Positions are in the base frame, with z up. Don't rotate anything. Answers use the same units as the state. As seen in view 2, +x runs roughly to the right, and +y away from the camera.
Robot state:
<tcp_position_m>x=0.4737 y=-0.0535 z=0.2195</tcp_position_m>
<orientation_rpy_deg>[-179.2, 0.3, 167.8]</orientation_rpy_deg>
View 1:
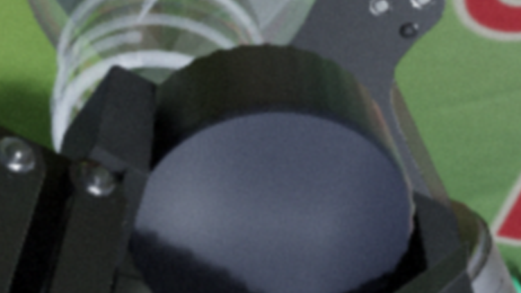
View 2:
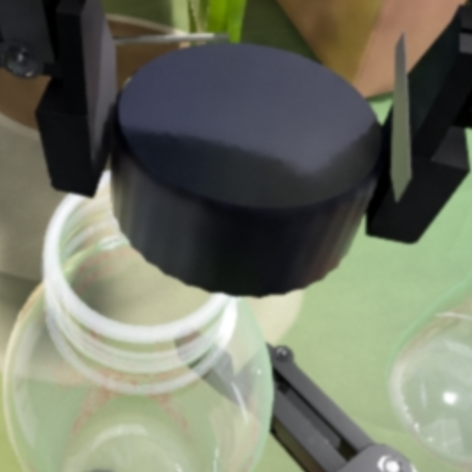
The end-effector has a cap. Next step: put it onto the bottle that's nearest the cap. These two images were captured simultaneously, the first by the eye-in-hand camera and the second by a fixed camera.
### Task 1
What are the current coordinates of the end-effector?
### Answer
x=0.4737 y=-0.0535 z=0.2195

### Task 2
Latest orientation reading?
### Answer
[-179.2, 0.3, 167.8]
